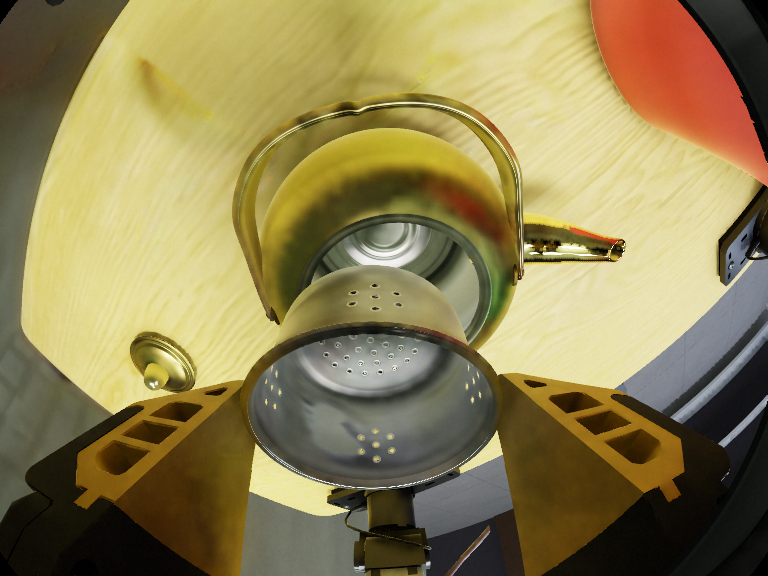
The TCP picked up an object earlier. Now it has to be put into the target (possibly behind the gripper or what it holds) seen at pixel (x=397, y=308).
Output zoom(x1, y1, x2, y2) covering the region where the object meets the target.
zoom(160, 140, 560, 540)
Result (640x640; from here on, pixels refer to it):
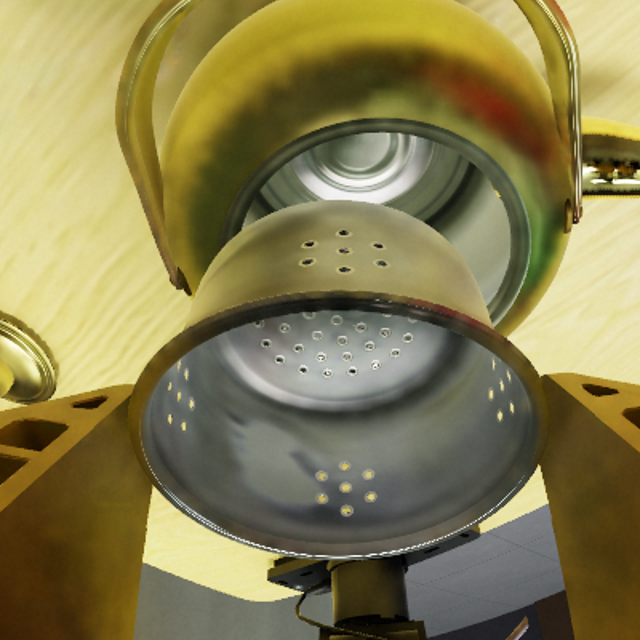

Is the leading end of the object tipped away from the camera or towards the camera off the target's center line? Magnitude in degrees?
away, 4°

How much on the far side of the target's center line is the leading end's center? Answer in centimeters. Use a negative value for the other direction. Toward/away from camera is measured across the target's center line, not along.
0.34

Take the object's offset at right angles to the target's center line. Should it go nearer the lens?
Yes

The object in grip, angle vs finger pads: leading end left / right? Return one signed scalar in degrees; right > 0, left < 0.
-1
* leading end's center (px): (338, 319)
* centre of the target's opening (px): (380, 269)
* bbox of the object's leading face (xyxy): [210, 202, 465, 405]
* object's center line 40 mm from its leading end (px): (342, 456)
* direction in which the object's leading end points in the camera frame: [-0.05, -0.48, 0.88]
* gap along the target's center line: 1.36 cm
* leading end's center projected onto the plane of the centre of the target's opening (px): (337, 283)
